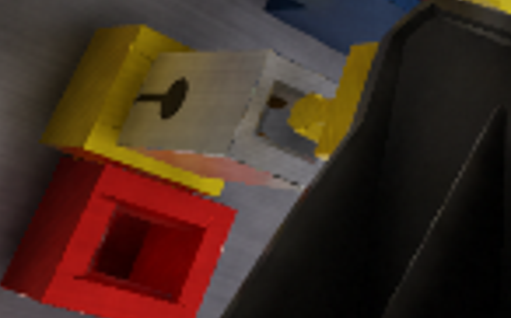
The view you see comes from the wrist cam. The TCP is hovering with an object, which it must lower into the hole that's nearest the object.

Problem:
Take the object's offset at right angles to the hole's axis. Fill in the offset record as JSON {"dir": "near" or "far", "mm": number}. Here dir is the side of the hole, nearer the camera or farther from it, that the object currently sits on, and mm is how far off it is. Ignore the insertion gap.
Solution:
{"dir": "far", "mm": 2}
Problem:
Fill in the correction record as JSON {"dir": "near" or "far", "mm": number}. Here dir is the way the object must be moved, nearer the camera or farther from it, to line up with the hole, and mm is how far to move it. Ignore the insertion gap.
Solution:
{"dir": "near", "mm": 2}
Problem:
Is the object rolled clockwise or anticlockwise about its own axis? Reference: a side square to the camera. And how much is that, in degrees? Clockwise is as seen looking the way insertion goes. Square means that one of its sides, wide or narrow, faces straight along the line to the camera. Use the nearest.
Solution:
23° clockwise
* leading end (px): (315,124)
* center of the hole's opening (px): (295,122)
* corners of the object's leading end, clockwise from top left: (295,98), (343,122), (334,148), (285,126)
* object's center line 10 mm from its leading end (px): (347,123)
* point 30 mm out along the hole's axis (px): (397,129)
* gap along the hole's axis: 3 mm
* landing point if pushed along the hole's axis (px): (305,123)
